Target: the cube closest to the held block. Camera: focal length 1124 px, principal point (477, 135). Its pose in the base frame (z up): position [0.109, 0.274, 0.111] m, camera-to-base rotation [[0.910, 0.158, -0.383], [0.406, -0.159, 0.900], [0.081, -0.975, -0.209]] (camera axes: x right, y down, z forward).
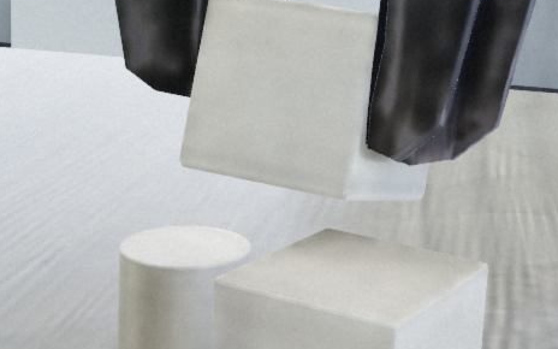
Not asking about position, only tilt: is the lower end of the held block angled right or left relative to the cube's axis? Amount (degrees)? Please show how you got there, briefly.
Lower end at (306, 184)
20 mm back along its center line: (328, 61)
If it were straight, that would be at (312, 61)
The difference has a component of 15.4 px right
At about 6.39 px/mm, that's 15.4 / 6.39 = 2.4 mm
Its top leans asin(2.4 / 20) = 7° that way, so its lower end points left
Answer: Left, 7°
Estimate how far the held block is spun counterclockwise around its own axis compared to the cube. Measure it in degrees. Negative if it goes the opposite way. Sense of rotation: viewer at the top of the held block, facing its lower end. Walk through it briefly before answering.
Across its lower end, its midline runs from (228, 168) to (389, 201)
Matched to the cube, that would run from (231, 168) to (386, 201)
So it's rolled about 3° counterclockwise
Answer: 3
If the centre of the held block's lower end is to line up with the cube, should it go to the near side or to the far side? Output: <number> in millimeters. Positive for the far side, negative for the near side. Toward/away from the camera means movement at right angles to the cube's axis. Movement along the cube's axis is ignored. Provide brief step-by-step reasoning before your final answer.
Lower end at (306, 184), cube at (357, 269)
Gap along the axis ≈ 7.1 mm
Pushed straight on, it lands at (304, 227)
Its miss has a component of 39.2 px to the far side
Scale that way ≈ 2.04 px/mm
Offset = 39.2 / 2.04 = 19.2 mm
Answer: -19.2
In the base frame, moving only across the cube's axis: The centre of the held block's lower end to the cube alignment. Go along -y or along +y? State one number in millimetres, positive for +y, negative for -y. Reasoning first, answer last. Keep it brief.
Move right ≈ 8.5 mm, along [0.86, 0.51, 0.00]
Move to the far side ≈ -19.2 mm, along [-0.51, 0.86, 0.00]
y: 8.5 × 0.51 + -19.2 × 0.86 = -12.2 mm
Answer: -12.2
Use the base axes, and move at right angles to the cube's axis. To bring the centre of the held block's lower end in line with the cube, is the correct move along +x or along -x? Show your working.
Move right ≈ 8.5 mm, along [0.86, 0.51, 0.00]
Move to the far side ≈ -19.2 mm, along [-0.51, 0.86, 0.00]
x: 8.5 × 0.86 + -19.2 × -0.51 = 17.1 mm
Answer: +x
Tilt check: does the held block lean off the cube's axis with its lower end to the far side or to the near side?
Near side
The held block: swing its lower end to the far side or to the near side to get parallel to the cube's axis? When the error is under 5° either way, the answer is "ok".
Far side
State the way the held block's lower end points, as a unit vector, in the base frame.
[-0.01, -0.23, -0.97]
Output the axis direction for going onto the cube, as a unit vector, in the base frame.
[0.00, 0.00, -1.00]
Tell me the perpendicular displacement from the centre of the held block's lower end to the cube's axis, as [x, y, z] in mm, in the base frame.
[17.0, -12.2, 0.0]
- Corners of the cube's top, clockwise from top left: (210, 276), (326, 225), (491, 262), (398, 324)
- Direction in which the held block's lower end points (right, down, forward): [-0.18, 0.98, 0.00]
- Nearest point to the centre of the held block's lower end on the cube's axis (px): (360, 222)
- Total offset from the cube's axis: 20.9 mm
